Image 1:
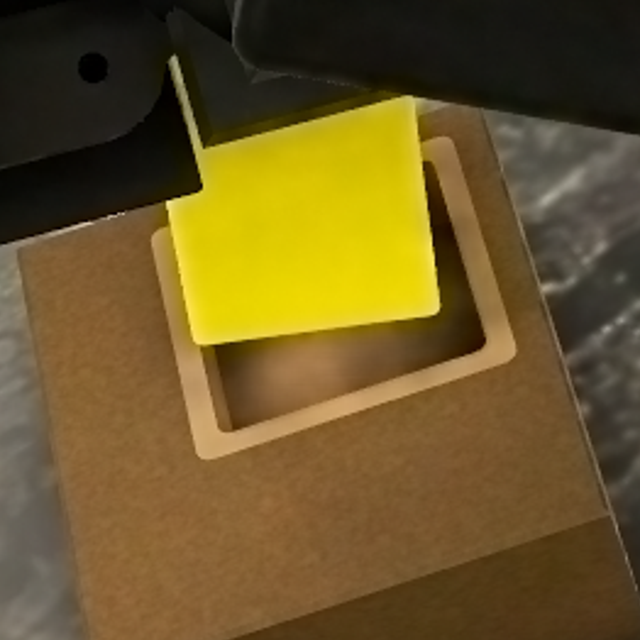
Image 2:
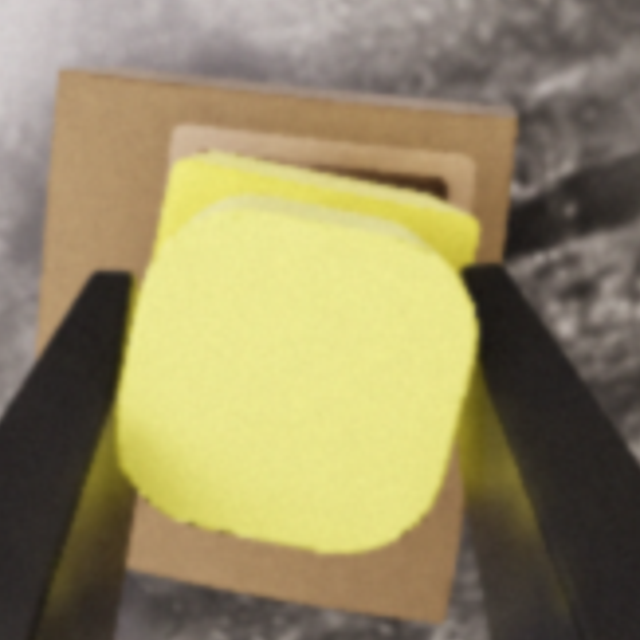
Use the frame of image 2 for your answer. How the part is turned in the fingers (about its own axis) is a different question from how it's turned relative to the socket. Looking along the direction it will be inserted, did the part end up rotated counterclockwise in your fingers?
No
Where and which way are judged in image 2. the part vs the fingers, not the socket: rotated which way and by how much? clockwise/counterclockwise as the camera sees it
clockwise, 13°
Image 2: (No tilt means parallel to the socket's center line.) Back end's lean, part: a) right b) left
a
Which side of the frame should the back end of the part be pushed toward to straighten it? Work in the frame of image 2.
Left
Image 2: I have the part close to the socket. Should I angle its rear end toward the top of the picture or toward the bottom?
Bottom
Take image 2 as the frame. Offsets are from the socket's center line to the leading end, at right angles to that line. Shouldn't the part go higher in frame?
No
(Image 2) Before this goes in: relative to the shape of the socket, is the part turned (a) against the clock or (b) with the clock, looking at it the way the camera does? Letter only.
b
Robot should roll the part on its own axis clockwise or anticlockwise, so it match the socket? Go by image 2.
anticlockwise
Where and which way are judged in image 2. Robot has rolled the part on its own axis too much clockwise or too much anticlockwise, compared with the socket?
clockwise
